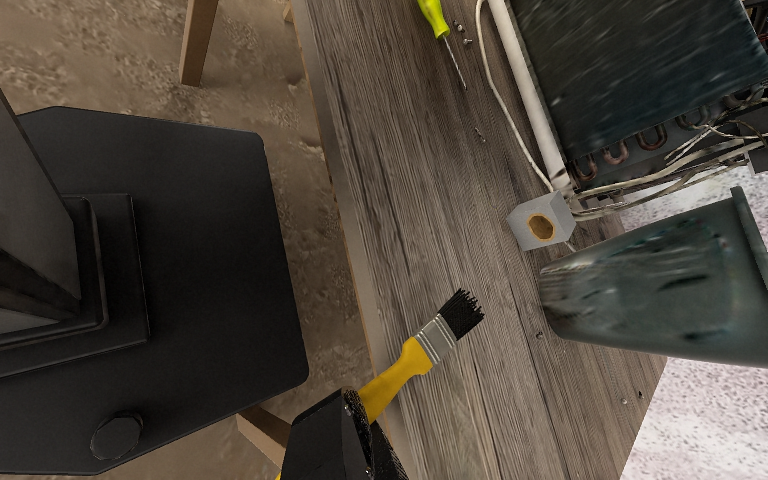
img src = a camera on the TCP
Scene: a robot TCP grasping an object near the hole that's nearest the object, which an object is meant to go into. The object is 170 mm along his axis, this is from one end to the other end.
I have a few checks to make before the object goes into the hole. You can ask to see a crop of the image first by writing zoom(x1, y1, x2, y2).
zoom(360, 200, 640, 480)
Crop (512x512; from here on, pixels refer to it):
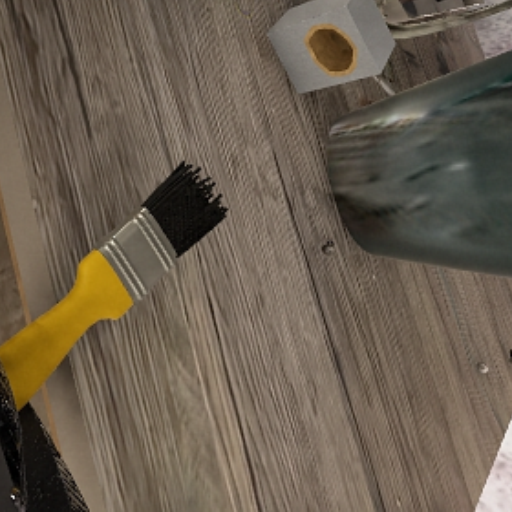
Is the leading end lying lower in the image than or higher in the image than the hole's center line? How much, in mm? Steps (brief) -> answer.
Leading end at [205, 187], hole at [332, 49]
Gap along the axis ≈ 176.0 mm
Pushed straight in, it lands at [324, 29]
Its miss has a component of 17.3 px toward the top of the picture
Scale that way ≈ 1.43 px/mm
Offset = 17.3 / 1.43 = 12.1 mm
=> Higher, 12.1 mm
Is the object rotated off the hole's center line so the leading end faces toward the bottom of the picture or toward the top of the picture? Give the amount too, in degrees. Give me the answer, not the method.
Up, 10 degrees
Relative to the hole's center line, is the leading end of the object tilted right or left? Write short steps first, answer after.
Leading end at [205, 187]
50 mm back along its center line: [125, 264]
If it were straight, that would be at [147, 265]
The difference has a component of 25.0 px left
At about 2.72 px/mm, that's 25.0 / 2.72 = 9.2 mm
Its rear end leans asin(9.2 / 50) = 11° that way, so its leading end points right
=> Right
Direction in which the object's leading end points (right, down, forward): [0.74, -0.51, 0.44]
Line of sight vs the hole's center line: 28 degrees
